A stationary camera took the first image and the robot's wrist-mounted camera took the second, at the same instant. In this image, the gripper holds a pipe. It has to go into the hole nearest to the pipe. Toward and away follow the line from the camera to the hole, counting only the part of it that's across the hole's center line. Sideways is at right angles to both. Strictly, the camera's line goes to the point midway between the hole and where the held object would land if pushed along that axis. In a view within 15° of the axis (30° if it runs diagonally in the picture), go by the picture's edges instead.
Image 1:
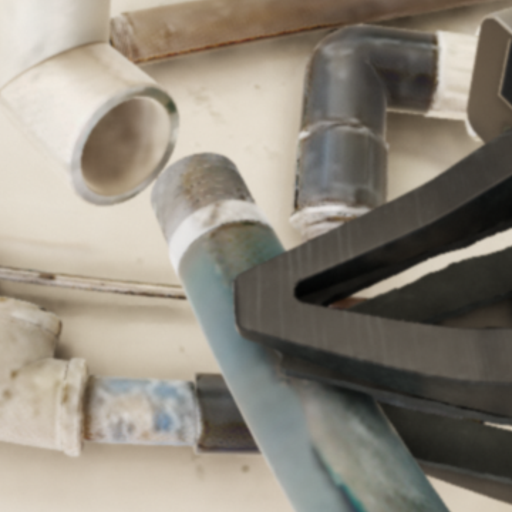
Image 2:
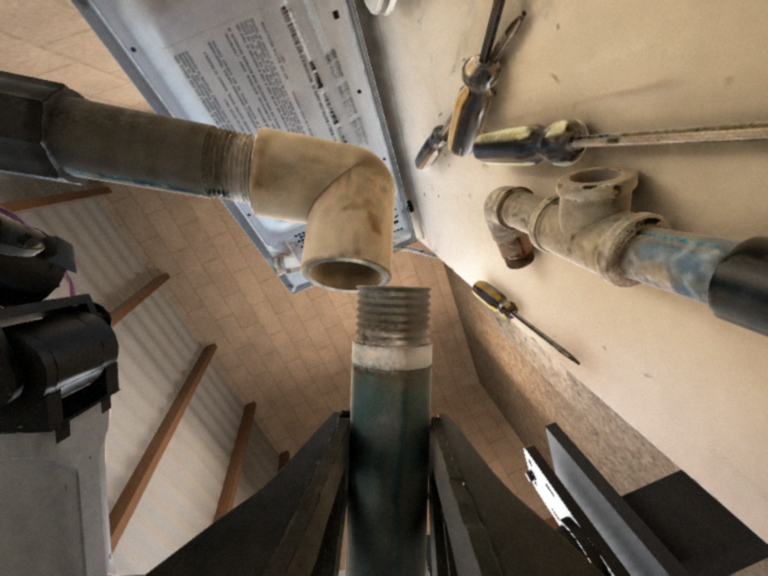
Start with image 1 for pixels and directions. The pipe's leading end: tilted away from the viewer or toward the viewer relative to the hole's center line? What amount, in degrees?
Away, 9°

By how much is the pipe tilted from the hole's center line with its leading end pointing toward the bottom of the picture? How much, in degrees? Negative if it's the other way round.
-19

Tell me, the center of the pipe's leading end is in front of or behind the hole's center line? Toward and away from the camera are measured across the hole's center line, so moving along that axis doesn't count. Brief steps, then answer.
Image 1: leading end at [195, 188], hole at [126, 147]
Image 2: leading end at [393, 286], hole at [346, 277]
Let g be the gap along the axis, d the offset away from image 1's camera, and s the offset downward in image 1
s ≈ -2.9 mm
In image 1 it looks 16.3 mm out along the axis: 0.75 g + 0.66 d + 0.01 s = 16.3
In image 2 it looks 1.3 mm out along the axis: 0.92 g - 0.21 d + 0.32 s = 1.3
Solving: g = 6.4 mm, d = 17.5 mm
=> Behind

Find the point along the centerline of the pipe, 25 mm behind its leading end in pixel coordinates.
[238, 278]

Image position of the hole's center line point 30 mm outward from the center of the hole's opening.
[225, 233]

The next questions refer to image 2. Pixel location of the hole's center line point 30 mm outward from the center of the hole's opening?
[336, 379]

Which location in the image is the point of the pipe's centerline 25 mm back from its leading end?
[391, 380]

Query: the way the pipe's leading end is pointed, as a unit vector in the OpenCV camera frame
[0.03, -1.00, 0.01]

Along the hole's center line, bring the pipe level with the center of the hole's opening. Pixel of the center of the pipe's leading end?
[394, 264]

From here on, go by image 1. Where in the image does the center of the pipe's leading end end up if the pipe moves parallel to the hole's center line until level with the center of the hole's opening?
[176, 172]

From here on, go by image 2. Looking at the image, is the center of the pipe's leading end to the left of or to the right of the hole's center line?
Right

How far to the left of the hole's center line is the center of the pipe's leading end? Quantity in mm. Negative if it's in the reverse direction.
-13.6
